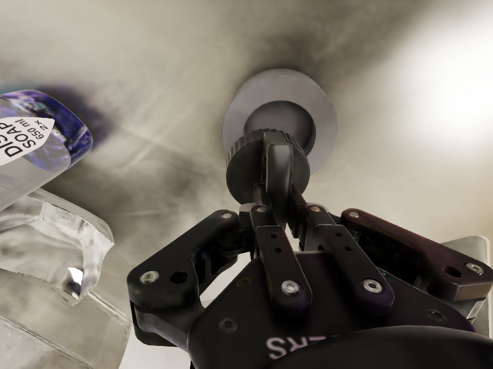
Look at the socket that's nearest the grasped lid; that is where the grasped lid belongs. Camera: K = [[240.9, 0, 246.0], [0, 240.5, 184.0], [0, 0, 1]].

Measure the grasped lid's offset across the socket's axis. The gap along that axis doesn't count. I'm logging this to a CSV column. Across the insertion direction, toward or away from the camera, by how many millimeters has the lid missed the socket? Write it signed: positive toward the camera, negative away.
-11.7
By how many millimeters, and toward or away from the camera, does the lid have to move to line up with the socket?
11.7 mm toward the camera.
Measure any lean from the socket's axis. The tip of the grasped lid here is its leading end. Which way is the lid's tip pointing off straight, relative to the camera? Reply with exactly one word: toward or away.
away
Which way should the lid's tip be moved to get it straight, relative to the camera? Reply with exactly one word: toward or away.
toward
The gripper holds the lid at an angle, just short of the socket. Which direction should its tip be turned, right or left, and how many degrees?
Right, 8 degrees
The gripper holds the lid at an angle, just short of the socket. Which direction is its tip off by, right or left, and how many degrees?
Left, 8 degrees
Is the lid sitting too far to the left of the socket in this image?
Yes
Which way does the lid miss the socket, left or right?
left
